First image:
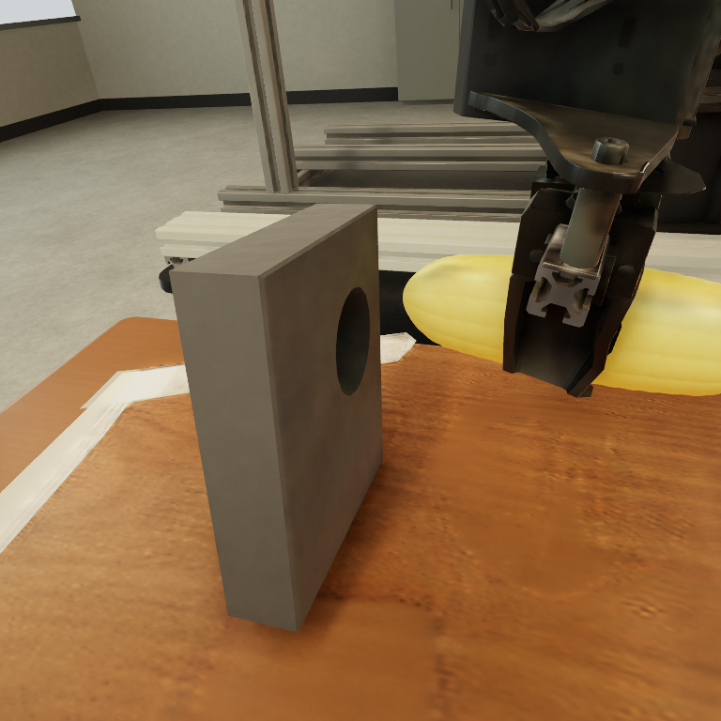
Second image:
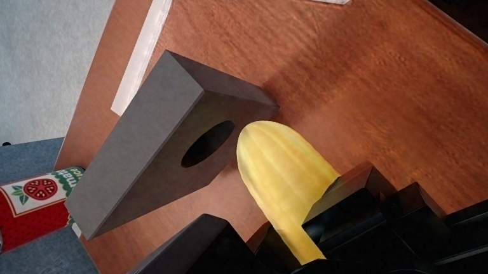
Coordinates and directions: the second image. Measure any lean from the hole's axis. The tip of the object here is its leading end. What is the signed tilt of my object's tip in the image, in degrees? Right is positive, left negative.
3°
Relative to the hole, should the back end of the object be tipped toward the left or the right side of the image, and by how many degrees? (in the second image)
Toward the right side, 3 degrees
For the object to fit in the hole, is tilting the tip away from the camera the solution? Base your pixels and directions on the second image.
Yes
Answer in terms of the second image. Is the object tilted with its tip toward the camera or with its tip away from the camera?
It's tilted 5° with its tip toward the camera.
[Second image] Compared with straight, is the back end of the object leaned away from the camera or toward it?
Away from the camera
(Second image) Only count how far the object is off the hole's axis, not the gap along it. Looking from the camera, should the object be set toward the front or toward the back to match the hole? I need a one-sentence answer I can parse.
It should be set toward the back.
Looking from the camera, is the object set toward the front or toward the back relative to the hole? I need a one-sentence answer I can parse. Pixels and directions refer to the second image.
It is set toward the front.
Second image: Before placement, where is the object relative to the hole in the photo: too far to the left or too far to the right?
It's too far to the right.
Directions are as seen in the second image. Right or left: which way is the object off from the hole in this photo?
It's off to the right.
